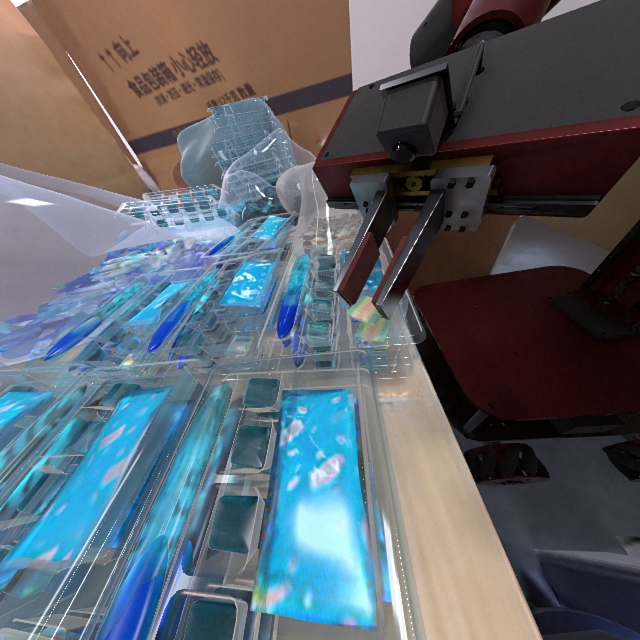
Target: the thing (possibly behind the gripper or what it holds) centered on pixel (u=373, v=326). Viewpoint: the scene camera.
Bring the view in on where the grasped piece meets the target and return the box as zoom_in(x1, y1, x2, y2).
zoom_in(300, 270, 400, 370)
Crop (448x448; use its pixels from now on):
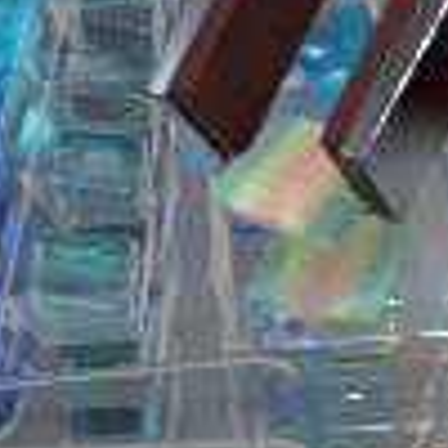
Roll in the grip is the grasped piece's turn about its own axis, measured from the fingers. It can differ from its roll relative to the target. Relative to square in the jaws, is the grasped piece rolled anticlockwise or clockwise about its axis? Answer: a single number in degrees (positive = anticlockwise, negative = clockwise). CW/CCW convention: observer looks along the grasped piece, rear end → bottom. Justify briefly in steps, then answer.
Across its bottom, its midline runs from (244, 162) to (368, 205)
Square in the fingers, that would run from (244, 162) to (368, 205)
So it's rolled about 0°
=> 0
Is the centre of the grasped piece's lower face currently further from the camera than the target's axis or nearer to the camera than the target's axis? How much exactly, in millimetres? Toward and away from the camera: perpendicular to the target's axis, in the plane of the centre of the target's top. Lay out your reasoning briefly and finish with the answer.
Bottom at (303, 183), target at (327, 254)
Gap along the axis ≈ 16.0 mm
Pushed straight on, it lands at (306, 254)
Its miss has a component of 0.1 px further from the camera
Scale that way ≈ 4.57 px/mm
Offset = 0.1 / 4.57 = 0.0 mm
=> 0.0 mm
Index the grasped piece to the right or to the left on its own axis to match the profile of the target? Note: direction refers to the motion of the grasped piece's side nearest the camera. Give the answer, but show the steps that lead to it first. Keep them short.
Across its bottom, its midline runs from (244, 162) to (368, 205)
Matched to the target, that would run from (237, 172) to (374, 194)
So it's rolled about 14° to the left
=> right
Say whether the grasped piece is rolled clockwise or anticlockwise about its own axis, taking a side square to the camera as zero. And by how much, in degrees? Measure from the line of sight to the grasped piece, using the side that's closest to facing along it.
clockwise, 31 degrees
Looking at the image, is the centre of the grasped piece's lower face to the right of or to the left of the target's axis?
left
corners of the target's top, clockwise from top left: (284, 198), (409, 219), (378, 320), (243, 290)
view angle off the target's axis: 42 degrees
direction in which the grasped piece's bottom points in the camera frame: [0.20, 0.70, 0.69]
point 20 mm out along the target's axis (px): (327, 162)
